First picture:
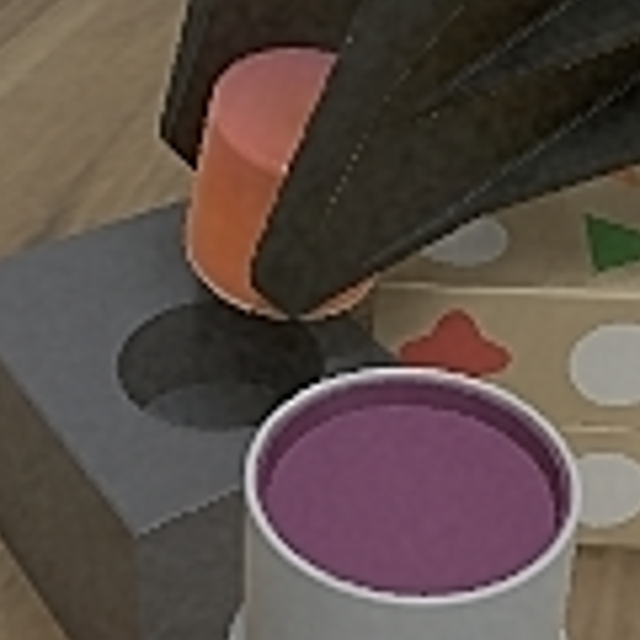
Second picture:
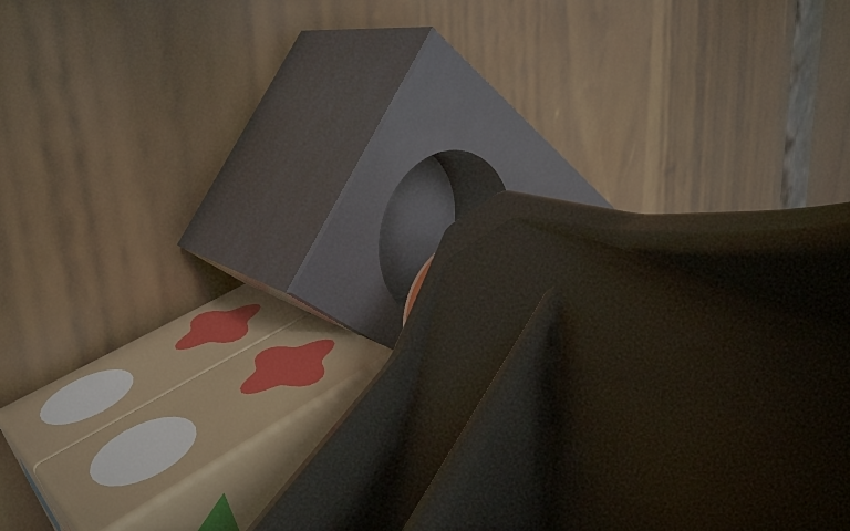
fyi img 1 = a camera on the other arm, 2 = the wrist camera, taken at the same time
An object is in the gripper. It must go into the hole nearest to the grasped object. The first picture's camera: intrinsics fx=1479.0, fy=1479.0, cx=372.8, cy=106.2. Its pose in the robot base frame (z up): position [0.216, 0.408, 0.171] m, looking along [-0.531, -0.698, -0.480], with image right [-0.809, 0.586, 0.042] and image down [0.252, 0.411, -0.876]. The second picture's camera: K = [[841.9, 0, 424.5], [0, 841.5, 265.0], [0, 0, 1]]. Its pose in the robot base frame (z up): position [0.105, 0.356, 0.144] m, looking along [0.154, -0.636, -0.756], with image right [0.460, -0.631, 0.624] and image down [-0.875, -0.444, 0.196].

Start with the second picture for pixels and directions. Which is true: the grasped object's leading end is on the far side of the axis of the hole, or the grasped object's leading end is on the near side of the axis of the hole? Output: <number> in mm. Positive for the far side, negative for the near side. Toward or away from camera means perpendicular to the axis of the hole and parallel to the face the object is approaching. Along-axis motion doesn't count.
-1.1
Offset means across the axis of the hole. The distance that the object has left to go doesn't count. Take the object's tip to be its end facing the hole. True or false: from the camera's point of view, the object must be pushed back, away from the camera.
True
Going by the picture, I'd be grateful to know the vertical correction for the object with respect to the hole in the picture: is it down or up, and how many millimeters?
Up, 10.9 mm
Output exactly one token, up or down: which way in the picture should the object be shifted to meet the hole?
up
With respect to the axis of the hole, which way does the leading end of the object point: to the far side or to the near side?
Far side
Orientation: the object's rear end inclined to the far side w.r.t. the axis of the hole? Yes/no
No
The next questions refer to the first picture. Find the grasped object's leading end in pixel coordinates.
[282, 246]
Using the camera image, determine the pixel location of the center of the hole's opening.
[221, 361]
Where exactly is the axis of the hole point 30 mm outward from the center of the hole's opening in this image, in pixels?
[219, 177]
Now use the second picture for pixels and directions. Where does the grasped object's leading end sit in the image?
[483, 319]
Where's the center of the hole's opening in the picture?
[449, 237]
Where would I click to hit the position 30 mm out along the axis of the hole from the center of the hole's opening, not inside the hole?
[588, 273]
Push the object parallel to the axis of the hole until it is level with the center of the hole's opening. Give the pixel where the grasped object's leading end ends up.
[424, 298]
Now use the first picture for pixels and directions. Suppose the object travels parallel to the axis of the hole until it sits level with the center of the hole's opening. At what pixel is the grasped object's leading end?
[281, 329]
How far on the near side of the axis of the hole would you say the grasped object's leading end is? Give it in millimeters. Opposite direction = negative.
-7.0
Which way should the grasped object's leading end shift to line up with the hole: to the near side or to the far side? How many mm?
Near side, 7.0 mm
